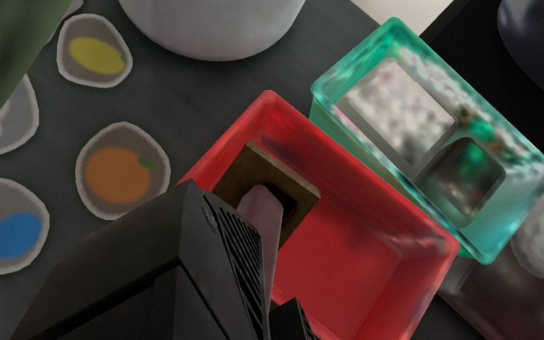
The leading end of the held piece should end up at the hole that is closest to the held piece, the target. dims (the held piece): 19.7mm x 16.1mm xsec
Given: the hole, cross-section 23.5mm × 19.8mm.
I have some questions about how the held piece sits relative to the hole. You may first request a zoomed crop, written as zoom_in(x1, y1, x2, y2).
zoom_in(200, 150, 310, 260)
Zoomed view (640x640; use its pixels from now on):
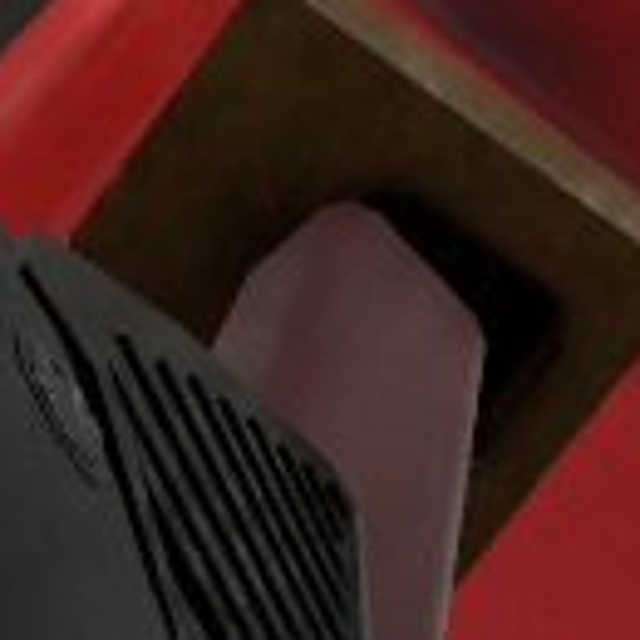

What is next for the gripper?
Tilt the held piece's tail end 2 deg to the right, pivoting on its leading end. Roll it 11 deg anticlockwise, as seen from its tail end. Move the held piece 5.2 mm to the right. Then slide it straight in.

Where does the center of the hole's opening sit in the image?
(418, 329)

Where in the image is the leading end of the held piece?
(360, 322)

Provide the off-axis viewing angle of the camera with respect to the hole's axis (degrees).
18 deg

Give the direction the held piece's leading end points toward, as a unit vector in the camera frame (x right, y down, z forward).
[0.07, -0.22, 0.97]

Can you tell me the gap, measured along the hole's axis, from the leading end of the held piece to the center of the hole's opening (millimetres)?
0.5 mm

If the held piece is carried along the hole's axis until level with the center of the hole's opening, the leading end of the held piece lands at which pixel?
(360, 320)
